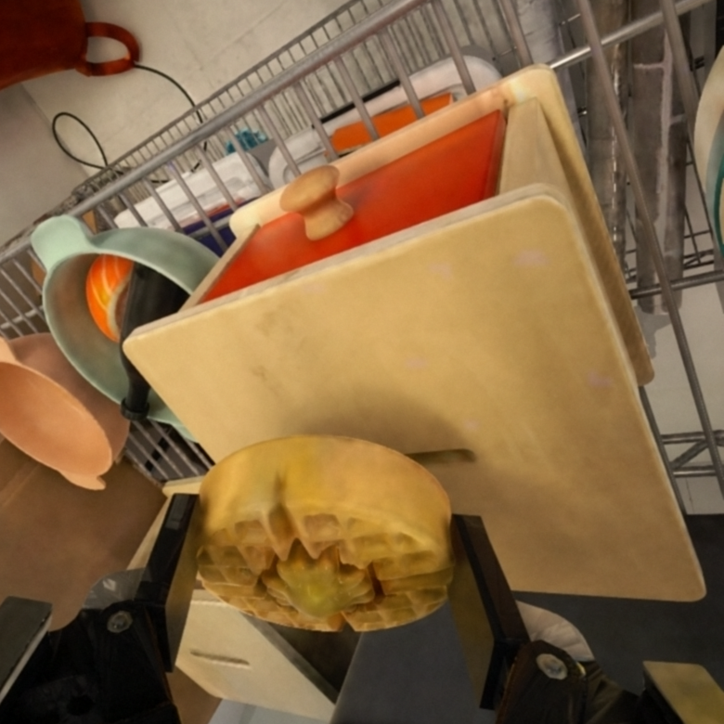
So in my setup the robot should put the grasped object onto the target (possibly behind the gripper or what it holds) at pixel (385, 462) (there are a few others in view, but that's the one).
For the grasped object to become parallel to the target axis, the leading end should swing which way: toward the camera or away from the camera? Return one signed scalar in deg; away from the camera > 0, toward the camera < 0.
-1.1
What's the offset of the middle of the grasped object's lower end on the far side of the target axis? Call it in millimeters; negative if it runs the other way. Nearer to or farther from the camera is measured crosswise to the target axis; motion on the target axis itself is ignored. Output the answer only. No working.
-6.7
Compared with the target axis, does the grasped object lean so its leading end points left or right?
Left
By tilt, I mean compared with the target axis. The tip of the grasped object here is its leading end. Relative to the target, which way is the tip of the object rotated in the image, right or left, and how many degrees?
Left, 14.9 degrees
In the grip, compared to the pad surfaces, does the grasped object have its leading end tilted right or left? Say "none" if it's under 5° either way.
none
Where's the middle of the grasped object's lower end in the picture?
(320, 507)
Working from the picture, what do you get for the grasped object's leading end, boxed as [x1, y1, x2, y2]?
[201, 430, 446, 565]
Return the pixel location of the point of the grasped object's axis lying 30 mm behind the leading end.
(317, 609)
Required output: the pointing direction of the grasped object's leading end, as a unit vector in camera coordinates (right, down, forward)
[0.12, -0.65, 0.75]
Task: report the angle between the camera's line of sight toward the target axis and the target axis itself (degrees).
52.5°
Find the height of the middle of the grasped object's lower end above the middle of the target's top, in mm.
28.9 mm
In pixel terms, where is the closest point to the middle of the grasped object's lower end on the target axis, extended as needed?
(366, 536)
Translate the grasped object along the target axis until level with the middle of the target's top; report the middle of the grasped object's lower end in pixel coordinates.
(344, 435)
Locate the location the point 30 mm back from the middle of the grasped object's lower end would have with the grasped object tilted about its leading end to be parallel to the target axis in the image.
(288, 602)
